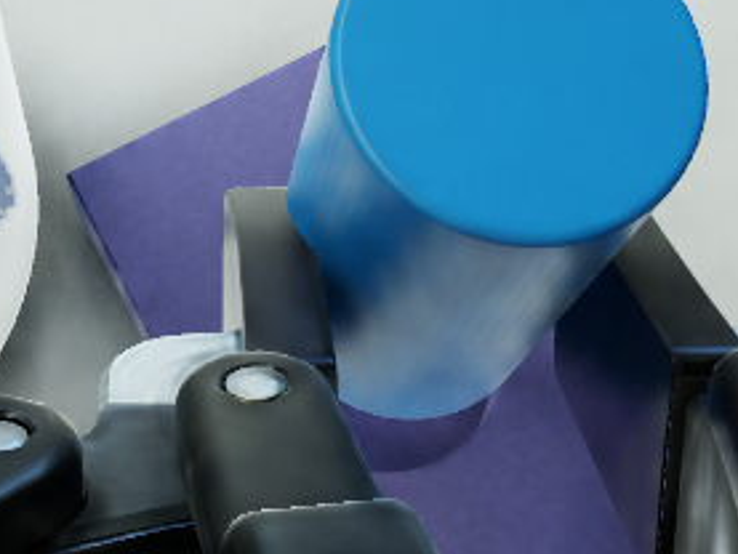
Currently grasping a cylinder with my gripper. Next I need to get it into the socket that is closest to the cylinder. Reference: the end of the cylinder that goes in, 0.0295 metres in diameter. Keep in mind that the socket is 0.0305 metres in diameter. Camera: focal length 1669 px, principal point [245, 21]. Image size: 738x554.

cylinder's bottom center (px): [402, 284]
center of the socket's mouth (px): [380, 344]
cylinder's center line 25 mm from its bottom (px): [441, 208]
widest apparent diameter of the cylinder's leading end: 276 px
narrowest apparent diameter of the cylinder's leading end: 257 px
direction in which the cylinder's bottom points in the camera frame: [-0.07, 0.43, 0.90]
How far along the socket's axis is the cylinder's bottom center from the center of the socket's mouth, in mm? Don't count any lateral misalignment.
Can't tell exactly from nearly end-on: about 17 to 39 mm. A look from the side would settle it.
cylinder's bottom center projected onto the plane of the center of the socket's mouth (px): [383, 335]
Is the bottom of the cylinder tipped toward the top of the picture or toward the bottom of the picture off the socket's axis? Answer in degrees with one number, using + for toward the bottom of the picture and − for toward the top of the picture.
+3
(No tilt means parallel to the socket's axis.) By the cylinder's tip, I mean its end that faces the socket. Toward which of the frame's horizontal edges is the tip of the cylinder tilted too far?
Toward the bottom edge
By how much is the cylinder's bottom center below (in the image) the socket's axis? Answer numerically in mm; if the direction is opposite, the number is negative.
-1.1
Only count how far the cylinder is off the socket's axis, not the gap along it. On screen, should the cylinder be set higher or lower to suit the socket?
lower
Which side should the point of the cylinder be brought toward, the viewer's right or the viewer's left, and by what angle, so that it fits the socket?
The viewer's right, 3°
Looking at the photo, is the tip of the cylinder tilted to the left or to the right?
To the left.
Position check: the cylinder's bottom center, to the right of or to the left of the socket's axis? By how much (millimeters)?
0.3 mm right
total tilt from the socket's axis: 4 deg
